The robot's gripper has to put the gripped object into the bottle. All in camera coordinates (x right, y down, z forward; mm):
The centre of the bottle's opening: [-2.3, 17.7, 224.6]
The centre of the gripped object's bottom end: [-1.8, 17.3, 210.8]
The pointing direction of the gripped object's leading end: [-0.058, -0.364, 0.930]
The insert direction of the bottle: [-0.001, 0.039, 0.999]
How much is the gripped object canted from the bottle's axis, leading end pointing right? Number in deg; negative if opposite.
-3

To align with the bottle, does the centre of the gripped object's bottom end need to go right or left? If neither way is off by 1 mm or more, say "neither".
neither

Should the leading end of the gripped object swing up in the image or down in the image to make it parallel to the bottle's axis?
Down
